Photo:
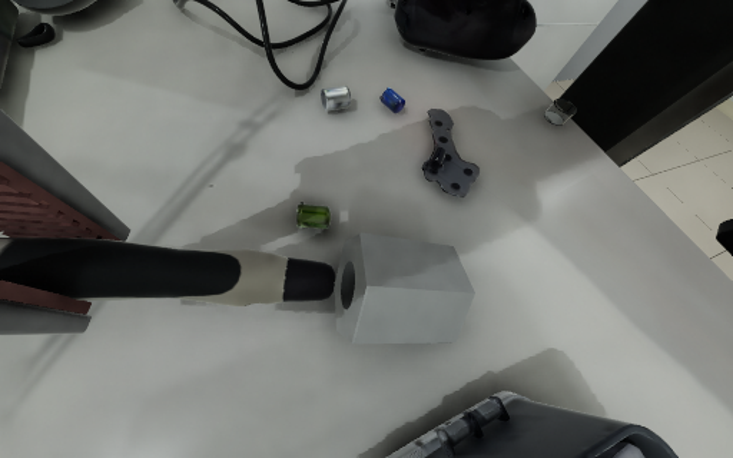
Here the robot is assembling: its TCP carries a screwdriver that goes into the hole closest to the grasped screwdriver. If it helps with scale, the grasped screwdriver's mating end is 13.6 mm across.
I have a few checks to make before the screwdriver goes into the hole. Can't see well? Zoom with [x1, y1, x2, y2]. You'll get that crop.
[150, 110, 440, 400]
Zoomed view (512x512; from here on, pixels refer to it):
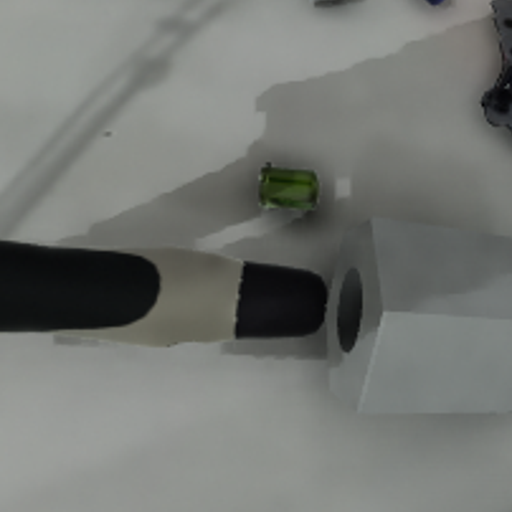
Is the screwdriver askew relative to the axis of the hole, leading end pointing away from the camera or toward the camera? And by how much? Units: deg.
toward, 4°
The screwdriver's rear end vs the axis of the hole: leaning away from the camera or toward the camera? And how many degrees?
away, 4°
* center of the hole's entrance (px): [348, 309]
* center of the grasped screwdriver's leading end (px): [324, 304]
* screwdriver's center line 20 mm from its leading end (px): [208, 297]
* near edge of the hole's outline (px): [362, 310]
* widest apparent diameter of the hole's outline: 86 px
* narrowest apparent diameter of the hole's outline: 24 px
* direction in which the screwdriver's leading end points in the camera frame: [0.95, 0.12, 0.27]
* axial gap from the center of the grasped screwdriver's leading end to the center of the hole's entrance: 4.8 mm
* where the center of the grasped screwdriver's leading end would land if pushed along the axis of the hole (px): [349, 305]
